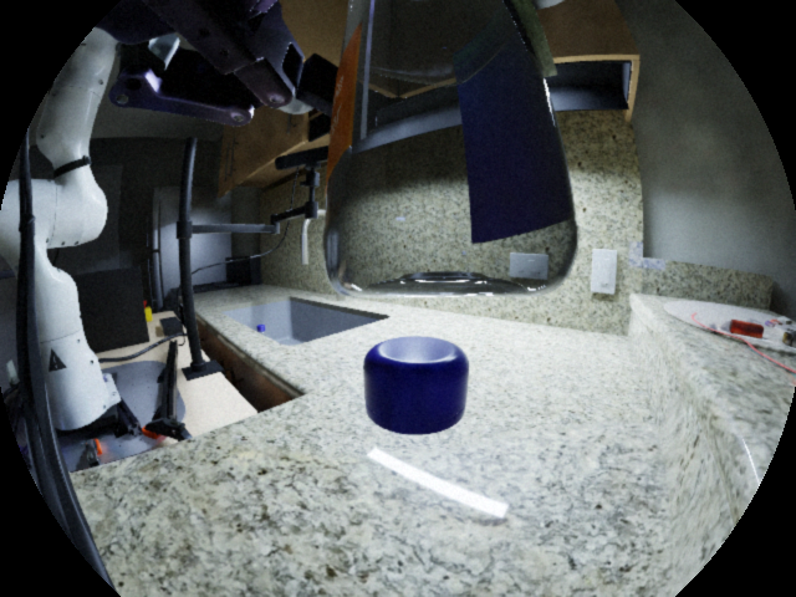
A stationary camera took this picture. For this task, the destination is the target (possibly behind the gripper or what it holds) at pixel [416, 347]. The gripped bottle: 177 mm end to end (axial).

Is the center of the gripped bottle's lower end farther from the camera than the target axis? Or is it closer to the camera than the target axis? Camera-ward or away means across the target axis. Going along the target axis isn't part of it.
closer
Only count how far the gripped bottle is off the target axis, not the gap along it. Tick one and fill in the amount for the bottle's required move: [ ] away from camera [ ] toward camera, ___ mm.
Away from camera, 3 mm
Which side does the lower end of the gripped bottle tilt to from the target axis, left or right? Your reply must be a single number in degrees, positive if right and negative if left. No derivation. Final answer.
1
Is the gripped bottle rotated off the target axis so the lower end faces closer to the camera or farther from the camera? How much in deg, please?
closer, 9°
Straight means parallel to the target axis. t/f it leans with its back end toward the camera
false
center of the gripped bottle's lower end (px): (442, 297)
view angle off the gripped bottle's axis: 90°
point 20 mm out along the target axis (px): (416, 277)
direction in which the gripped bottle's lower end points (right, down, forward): [0.01, 1.00, 0.01]
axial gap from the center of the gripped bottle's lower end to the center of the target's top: 15 mm
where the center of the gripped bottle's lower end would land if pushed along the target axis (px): (441, 351)
